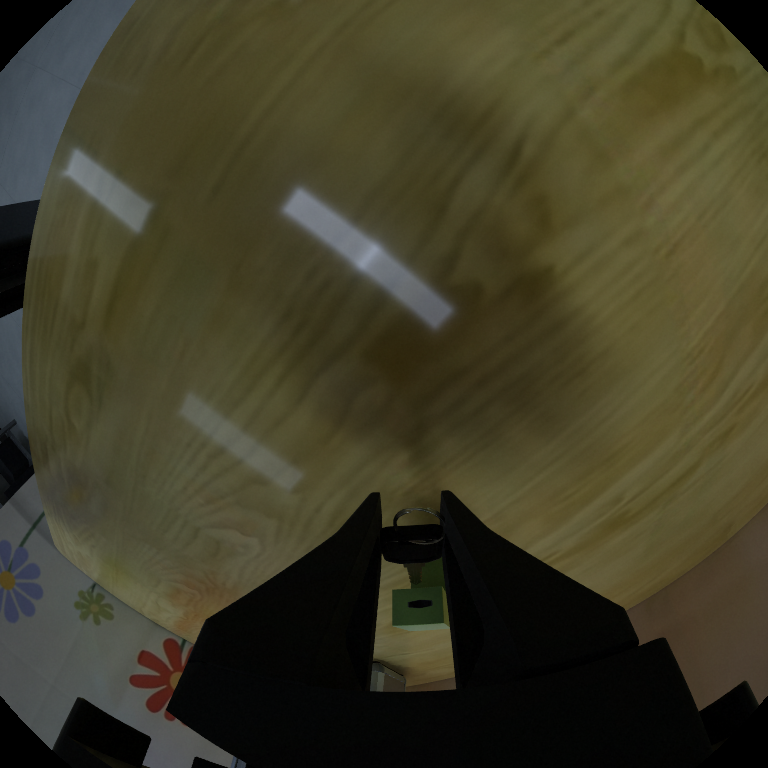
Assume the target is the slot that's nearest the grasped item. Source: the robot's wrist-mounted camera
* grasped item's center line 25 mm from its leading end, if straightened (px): [404, 570]
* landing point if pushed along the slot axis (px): [417, 584]

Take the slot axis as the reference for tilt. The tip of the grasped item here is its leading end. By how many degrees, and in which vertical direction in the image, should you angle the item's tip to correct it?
11° up

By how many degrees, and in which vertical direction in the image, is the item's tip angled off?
11° down
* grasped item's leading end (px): [416, 583]

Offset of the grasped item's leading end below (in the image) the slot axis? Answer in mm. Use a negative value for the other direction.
-9

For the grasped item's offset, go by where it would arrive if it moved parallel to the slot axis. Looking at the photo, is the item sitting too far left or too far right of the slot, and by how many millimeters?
Too far left, 1 mm

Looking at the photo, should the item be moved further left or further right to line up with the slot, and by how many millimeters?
Further right, 1 mm
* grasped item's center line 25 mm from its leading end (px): [413, 557]
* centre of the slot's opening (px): [420, 603]
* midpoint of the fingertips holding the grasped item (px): [410, 505]
